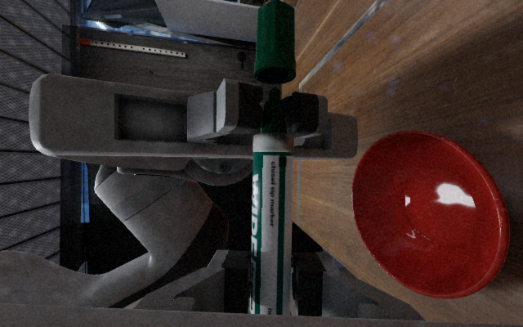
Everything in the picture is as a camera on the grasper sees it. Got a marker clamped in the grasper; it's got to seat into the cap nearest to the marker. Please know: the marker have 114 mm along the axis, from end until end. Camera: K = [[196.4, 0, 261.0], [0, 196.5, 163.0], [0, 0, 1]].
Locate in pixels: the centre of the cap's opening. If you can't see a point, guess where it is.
[275, 76]
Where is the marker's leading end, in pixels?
[274, 86]
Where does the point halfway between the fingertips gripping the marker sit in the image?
[271, 266]
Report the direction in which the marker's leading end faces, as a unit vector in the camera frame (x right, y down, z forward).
[0.02, -1.00, -0.02]
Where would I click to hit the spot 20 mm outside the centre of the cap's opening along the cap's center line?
[274, 123]
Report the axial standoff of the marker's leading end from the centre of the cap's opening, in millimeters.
5.7
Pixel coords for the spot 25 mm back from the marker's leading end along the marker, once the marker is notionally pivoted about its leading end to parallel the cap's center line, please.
[273, 147]
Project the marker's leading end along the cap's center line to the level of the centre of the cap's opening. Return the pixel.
[274, 72]
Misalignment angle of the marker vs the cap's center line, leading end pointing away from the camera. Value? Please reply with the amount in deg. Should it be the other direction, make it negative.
-2
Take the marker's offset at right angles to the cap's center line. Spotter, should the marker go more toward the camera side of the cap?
No
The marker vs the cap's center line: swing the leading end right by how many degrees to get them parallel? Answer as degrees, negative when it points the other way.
-1
